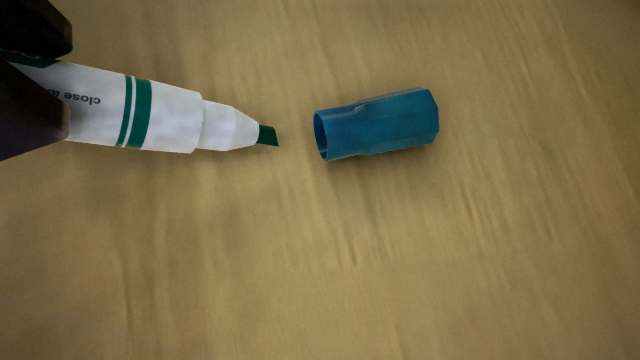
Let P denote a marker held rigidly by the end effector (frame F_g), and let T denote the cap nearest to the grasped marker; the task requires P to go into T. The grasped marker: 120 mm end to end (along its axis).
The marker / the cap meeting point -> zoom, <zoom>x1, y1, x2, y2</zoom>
<zoom>190, 50, 350, 210</zoom>
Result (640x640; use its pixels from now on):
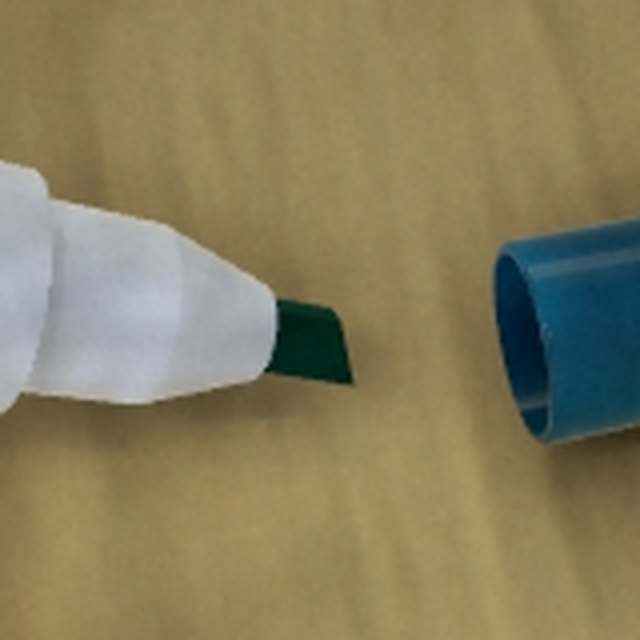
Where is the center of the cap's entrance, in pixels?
[521, 344]
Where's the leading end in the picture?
[354, 361]
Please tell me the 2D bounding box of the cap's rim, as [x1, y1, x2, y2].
[495, 253, 550, 434]
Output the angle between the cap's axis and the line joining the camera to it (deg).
77°
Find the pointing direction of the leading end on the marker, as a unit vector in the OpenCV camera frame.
[0.86, 0.11, 0.50]
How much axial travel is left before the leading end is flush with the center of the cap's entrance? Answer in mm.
11.7 mm
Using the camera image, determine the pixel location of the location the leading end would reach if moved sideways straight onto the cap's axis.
[360, 377]
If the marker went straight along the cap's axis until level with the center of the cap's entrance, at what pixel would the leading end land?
[515, 329]
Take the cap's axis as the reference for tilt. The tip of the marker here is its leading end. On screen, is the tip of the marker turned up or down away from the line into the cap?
down
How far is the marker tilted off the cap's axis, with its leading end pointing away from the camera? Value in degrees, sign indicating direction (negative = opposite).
18
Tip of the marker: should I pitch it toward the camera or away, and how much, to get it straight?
Toward, 18°
